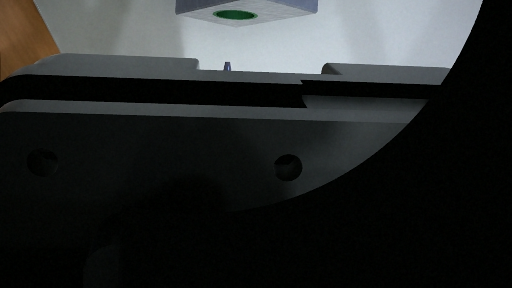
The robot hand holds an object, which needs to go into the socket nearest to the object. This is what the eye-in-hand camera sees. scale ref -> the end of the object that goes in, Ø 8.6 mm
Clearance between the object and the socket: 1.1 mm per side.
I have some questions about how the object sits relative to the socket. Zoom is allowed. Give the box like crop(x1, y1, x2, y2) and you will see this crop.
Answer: crop(160, 0, 260, 100)
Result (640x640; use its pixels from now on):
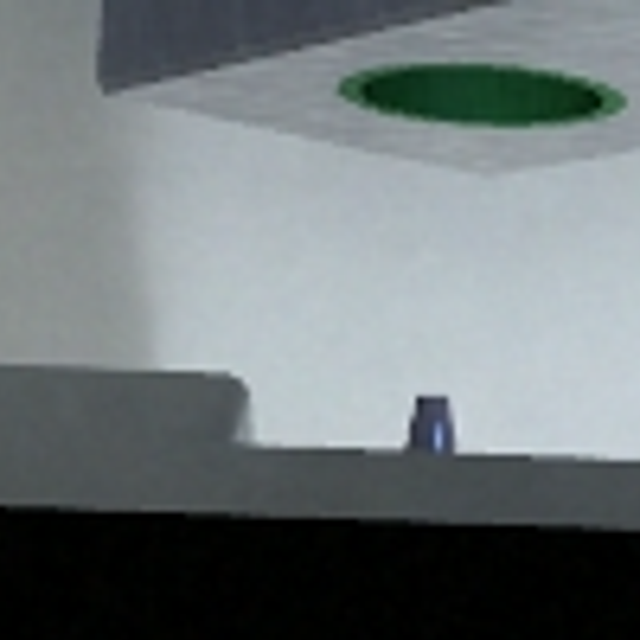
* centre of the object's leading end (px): (432, 396)
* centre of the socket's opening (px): (481, 96)
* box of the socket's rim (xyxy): [359, 68, 603, 122]
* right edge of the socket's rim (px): (604, 102)
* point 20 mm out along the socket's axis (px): (463, 549)
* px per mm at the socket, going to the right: 22.7
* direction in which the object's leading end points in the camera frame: [0.03, -1.00, -0.07]
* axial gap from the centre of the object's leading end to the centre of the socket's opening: 13.6 mm
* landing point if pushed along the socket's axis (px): (445, 85)
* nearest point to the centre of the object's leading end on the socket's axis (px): (469, 403)
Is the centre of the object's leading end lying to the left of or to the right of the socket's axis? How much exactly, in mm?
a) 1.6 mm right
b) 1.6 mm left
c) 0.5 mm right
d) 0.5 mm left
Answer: b
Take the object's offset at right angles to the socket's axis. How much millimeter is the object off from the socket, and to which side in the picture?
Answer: 1.6 mm to the left
